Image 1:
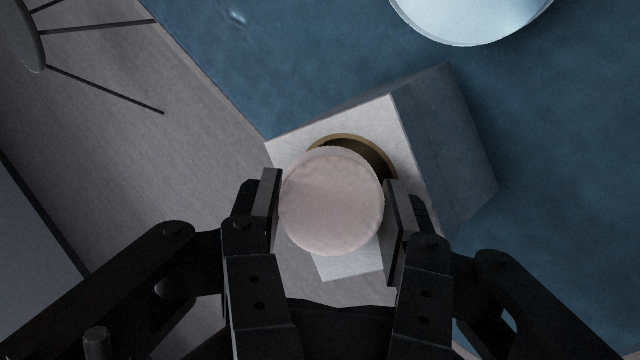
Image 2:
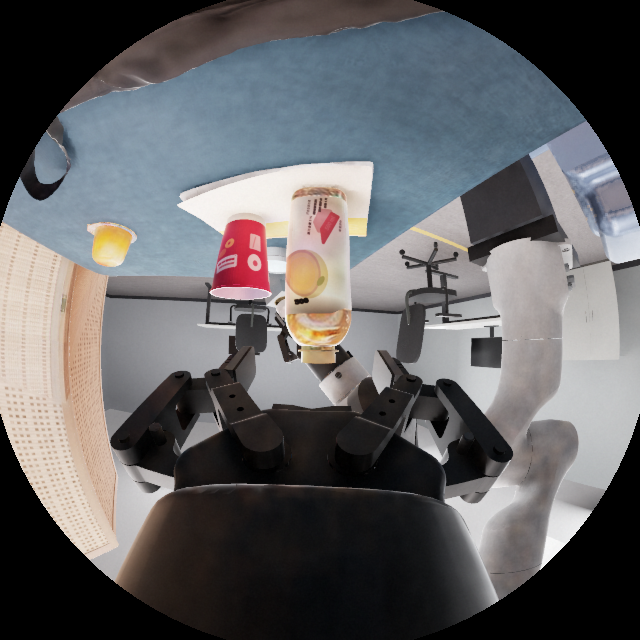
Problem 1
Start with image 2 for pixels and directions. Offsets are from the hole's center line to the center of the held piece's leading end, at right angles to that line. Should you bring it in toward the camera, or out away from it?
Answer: In toward the camera
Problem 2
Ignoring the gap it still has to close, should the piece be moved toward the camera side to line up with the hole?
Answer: Yes
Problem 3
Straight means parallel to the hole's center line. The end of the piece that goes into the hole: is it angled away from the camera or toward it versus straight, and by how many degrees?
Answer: Away from the camera, 12°
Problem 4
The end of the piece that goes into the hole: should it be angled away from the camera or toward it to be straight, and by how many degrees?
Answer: Toward the camera, 12°
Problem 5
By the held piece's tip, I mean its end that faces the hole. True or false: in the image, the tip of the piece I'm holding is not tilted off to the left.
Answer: False
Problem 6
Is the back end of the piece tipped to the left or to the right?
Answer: right
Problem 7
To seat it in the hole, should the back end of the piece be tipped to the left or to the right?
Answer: left
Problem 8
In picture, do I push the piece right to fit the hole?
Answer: Yes
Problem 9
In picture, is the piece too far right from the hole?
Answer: No
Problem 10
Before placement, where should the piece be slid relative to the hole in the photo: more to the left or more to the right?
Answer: It should be slid more to the right.
